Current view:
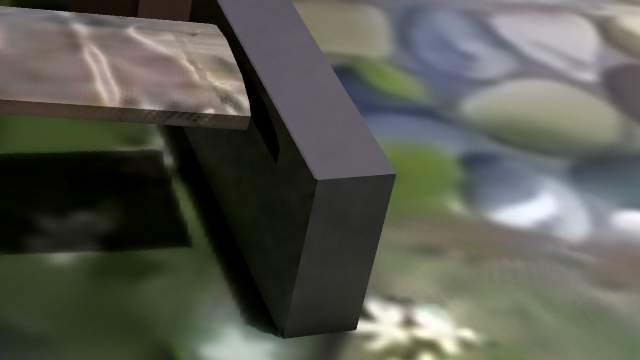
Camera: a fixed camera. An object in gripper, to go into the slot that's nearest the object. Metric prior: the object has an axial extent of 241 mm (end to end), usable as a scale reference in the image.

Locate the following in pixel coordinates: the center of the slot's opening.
[252, 99]

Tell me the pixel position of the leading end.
[230, 69]

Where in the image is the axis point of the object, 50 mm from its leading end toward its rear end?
[56, 56]

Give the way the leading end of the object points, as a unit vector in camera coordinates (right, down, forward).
[0.92, 0.04, 0.38]

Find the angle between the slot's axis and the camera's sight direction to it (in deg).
70.4°

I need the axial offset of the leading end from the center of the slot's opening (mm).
4.1 mm

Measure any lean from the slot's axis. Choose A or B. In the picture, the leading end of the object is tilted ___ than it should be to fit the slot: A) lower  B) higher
A

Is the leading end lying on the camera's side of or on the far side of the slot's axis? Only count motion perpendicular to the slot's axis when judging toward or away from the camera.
far side
